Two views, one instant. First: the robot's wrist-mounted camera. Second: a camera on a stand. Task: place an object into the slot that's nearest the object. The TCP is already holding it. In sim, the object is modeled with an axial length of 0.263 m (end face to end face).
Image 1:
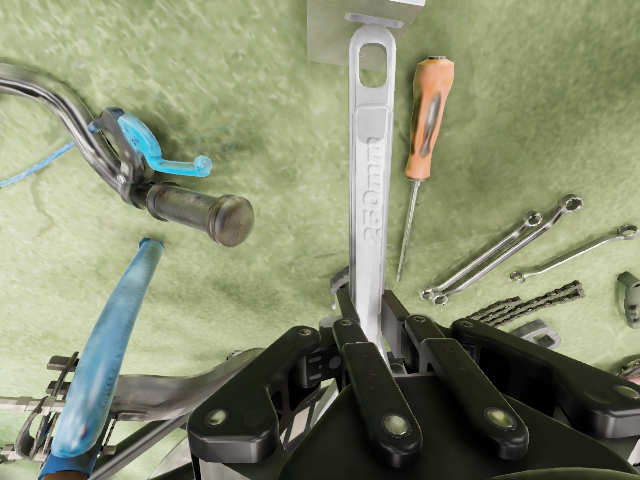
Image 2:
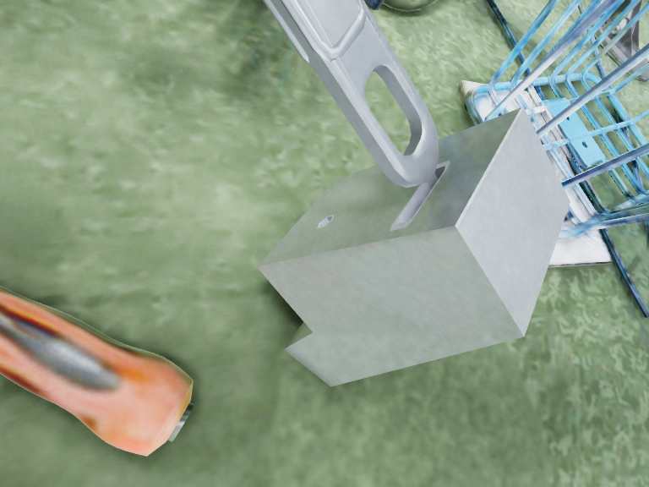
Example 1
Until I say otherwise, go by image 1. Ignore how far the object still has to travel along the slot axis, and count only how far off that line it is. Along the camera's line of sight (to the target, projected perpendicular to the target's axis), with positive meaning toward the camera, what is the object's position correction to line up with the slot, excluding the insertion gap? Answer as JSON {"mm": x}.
{"mm": -4.7}
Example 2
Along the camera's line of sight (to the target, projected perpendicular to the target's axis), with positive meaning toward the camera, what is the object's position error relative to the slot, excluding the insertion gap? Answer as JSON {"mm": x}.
{"mm": 4.7}
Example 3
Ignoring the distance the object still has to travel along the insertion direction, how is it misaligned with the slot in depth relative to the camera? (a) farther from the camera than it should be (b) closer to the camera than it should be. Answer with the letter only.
b
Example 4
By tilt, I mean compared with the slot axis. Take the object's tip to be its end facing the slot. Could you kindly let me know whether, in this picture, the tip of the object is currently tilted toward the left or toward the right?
The tip is tilted toward the left.
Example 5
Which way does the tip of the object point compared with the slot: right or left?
Left
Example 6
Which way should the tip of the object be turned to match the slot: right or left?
Right
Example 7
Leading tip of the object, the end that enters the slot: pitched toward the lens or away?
Away
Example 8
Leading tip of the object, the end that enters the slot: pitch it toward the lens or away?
Toward the lens
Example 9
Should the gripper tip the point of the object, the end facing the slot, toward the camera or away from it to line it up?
Toward the camera
